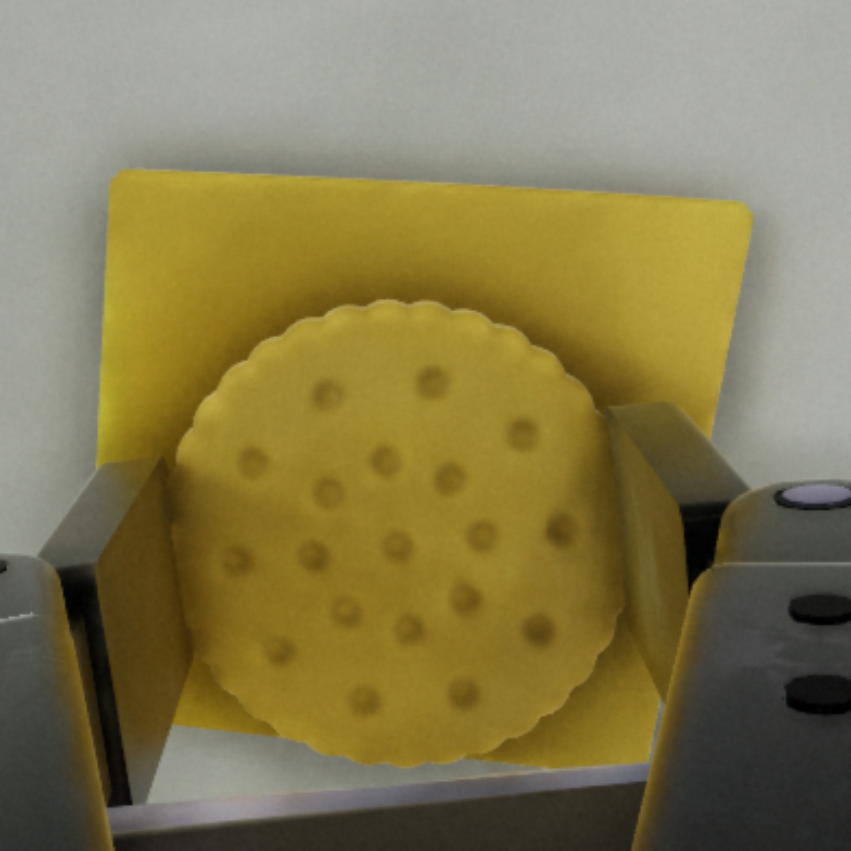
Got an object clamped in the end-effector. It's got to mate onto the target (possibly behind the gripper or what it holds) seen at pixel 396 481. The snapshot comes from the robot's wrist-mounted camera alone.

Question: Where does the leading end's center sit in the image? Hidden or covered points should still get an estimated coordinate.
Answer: [396, 533]
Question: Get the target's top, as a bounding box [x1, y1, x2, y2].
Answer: [82, 151, 758, 781]
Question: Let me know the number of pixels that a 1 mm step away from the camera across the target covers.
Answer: 8.9
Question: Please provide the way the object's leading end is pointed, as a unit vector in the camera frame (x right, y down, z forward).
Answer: [0.08, -0.21, 0.97]
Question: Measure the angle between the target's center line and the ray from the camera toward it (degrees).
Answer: 18°
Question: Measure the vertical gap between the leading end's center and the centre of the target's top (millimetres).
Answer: 8.1 mm
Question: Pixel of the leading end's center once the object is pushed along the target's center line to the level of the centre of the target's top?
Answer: [395, 507]
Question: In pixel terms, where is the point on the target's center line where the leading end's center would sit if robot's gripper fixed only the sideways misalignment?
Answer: [397, 506]
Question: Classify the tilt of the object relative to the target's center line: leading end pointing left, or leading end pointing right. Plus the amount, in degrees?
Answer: 0°
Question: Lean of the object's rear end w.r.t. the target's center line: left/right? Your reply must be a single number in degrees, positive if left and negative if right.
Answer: 0
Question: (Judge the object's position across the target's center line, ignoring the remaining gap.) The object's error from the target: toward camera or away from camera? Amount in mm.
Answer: Away from camera, 3.0 mm.
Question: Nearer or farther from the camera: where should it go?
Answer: nearer
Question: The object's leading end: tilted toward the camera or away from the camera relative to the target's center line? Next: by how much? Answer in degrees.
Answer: Away, 3°
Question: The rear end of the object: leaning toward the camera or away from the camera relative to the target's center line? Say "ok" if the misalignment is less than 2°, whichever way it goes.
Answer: Toward
